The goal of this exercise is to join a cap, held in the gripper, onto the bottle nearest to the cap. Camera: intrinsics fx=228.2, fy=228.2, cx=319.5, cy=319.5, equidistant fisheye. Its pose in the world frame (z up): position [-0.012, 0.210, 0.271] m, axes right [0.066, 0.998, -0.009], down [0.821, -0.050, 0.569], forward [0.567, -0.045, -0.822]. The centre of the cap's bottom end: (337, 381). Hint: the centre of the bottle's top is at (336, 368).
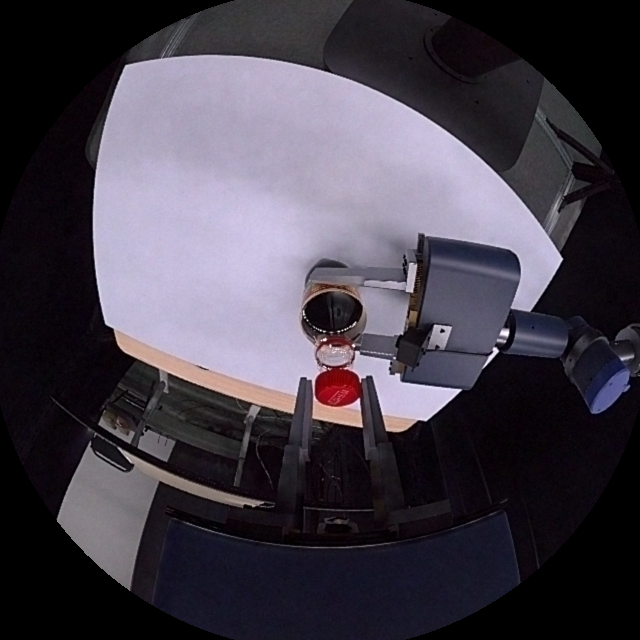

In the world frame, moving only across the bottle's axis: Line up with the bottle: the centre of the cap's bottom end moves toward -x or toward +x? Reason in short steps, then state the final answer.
Move to the right ≈ -0.3 mm, along [-0.02, 1.00, 0.00]
Move further from the camera ≈ 1.9 mm, along [1.00, 0.02, 0.00]
x: -0.3 × -0.02 + 1.9 × 1.0 = 1.9 mm
So: +x

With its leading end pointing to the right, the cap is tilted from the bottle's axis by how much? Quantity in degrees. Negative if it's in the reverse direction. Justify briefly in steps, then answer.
Leading end at (337, 381)
10 mm back along its center line: (337, 394)
If it were straight, that would be at (338, 393)
The difference has a component of 0.4 px to the left
At about 1.57 px/mm, that's 0.4 / 1.57 = 0.3 mm
Its back end leans asin(0.3 / 10) = 2° that way, so its leading end points to the right
So: 2

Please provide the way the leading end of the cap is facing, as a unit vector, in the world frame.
[-0.10, 0.02, -0.99]

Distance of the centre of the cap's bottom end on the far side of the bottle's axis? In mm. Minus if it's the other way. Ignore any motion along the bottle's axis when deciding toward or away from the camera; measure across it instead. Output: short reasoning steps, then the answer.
Leading end at (337, 381), bottle at (336, 368)
Gap along the axis ≈ 14.0 mm
Pushed straight on, it lands at (336, 366)
Its miss has a component of 1.9 px nearer to the camera
Scale that way ≈ 0.96 px/mm
Offset = 1.9 / 0.96 = 2.0 mm
So: -2.0

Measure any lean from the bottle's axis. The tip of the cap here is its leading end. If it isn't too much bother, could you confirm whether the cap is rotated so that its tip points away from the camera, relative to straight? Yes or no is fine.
No

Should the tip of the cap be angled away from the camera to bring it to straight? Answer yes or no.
yes

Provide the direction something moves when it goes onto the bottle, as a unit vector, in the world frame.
[0.00, 0.00, -1.00]

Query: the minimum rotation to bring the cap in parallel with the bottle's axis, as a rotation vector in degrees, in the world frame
[-1, -6, 0]
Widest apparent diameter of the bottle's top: 35 px
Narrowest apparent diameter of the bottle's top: 24 px
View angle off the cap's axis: 56 degrees
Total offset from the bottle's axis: 2.0 mm
